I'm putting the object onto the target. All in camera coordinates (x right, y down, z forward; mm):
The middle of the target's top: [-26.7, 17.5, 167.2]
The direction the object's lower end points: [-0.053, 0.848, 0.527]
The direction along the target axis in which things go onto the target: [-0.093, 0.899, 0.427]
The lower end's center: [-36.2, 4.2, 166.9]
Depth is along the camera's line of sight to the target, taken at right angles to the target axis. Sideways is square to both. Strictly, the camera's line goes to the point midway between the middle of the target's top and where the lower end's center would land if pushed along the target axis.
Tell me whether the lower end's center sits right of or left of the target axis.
Left
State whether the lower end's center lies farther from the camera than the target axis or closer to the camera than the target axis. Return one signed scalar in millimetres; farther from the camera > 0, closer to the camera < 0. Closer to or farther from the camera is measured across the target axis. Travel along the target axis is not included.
+7.1
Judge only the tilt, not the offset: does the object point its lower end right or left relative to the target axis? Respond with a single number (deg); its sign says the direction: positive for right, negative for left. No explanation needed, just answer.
+3
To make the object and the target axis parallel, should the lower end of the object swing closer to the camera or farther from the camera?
Closer
